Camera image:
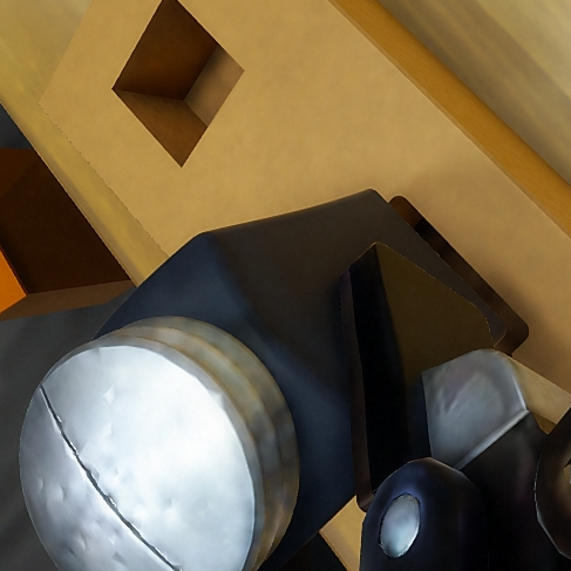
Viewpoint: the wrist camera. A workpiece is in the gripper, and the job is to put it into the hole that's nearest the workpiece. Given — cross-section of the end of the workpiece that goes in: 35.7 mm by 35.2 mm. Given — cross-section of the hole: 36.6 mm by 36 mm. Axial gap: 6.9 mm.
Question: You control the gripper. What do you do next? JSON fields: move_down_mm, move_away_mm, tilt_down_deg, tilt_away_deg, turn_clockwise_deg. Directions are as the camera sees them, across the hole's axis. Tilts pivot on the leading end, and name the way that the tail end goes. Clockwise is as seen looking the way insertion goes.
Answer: {"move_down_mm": 2.6, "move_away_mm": -0.8, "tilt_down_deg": -7, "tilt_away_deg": 3, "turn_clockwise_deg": -2}
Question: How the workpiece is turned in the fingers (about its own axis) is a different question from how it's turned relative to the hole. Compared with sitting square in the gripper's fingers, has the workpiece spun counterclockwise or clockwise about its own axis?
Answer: counterclockwise
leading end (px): [377, 321]
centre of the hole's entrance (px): [401, 327]
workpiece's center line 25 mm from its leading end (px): [314, 363]
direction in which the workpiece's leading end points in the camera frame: [0.35, -0.24, 0.91]
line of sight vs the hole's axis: 27°
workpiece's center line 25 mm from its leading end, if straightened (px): [301, 347]
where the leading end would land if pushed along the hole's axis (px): [393, 315]
